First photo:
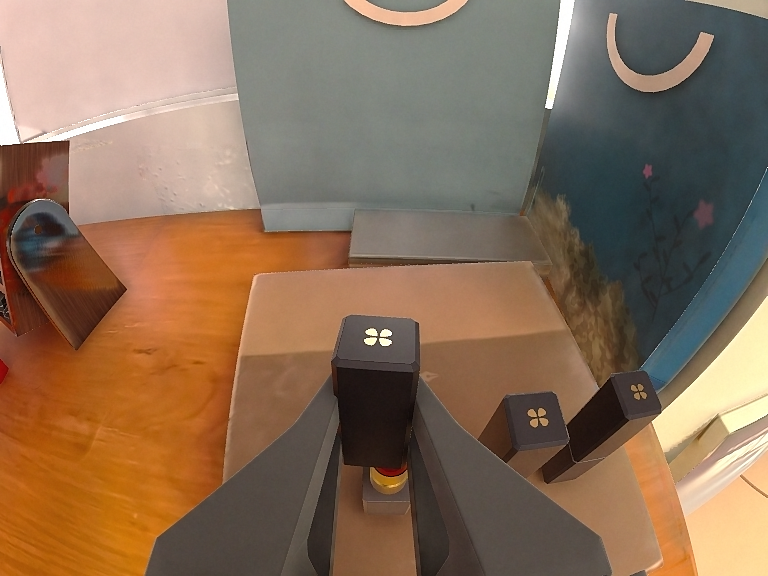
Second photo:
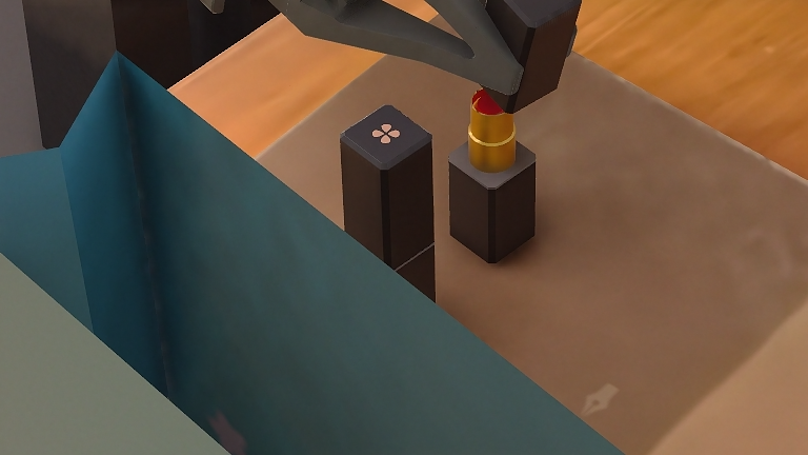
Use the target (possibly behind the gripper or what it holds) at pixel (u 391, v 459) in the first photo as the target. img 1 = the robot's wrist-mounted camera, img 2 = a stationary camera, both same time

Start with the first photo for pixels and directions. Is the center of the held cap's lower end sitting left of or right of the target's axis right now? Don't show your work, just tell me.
left

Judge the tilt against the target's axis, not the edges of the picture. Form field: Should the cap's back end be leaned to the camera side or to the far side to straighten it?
The back end should be leaned 14° to the camera side.

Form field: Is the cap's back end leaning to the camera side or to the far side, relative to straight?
The back end leans 14° to the far side.

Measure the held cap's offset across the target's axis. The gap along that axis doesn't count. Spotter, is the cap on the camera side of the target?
No

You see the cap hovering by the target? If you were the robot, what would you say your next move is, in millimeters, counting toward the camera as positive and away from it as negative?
+3.2 mm

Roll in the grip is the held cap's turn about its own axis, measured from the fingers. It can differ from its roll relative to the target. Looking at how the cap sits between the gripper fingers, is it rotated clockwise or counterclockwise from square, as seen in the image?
Clockwise

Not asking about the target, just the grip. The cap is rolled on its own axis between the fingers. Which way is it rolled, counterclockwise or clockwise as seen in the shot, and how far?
Clockwise, 5°
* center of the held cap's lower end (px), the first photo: (375, 441)
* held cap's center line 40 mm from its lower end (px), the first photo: (377, 349)
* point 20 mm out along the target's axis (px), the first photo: (393, 438)
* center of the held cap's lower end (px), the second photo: (513, 77)
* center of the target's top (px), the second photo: (492, 101)
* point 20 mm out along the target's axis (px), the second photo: (491, 52)
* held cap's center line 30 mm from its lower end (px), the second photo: (529, 17)
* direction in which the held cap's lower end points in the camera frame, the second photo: [-0.13, 0.55, 0.82]
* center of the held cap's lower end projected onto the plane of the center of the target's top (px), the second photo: (513, 98)
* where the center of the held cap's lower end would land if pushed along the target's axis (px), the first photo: (374, 449)

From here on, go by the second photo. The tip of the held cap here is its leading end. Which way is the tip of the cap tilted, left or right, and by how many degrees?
Left, 9 degrees

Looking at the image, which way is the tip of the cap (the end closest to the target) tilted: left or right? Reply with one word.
left
